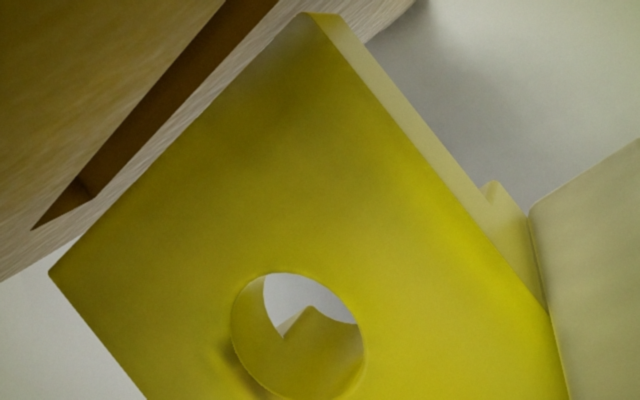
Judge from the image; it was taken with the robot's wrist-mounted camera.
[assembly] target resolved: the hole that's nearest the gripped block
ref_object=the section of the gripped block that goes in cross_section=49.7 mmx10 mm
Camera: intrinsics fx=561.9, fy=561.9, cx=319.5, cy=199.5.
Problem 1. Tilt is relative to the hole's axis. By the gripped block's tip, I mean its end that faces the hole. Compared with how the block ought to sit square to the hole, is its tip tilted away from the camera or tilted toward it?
Away from the camera
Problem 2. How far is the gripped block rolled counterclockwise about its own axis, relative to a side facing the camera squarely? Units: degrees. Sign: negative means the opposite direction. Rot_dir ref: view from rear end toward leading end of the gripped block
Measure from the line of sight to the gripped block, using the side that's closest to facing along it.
+35
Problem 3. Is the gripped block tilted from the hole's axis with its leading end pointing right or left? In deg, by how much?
left, 1°
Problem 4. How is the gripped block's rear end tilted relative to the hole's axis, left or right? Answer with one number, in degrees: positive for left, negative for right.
-1
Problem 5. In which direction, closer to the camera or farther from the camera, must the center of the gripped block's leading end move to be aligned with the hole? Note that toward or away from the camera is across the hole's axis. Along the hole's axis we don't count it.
farther
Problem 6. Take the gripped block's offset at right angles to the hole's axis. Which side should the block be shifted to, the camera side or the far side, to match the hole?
The far side, 2.6 mm.
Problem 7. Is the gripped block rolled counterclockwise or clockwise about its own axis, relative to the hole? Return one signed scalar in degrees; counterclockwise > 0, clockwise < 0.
-9
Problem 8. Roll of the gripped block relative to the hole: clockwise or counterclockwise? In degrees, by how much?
clockwise, 9°
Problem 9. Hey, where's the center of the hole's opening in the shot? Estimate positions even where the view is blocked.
[146, 121]
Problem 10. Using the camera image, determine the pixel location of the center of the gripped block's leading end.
[176, 155]
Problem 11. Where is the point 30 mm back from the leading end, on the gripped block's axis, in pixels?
[332, 350]
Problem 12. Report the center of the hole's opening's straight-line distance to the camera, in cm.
7.3 cm
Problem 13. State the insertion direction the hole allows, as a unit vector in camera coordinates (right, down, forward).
[-0.60, -0.80, -0.06]
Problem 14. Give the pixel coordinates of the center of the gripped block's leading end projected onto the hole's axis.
[176, 159]
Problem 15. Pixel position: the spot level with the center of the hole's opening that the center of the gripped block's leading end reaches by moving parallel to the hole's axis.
[145, 115]
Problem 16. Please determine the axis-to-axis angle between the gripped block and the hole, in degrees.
4°
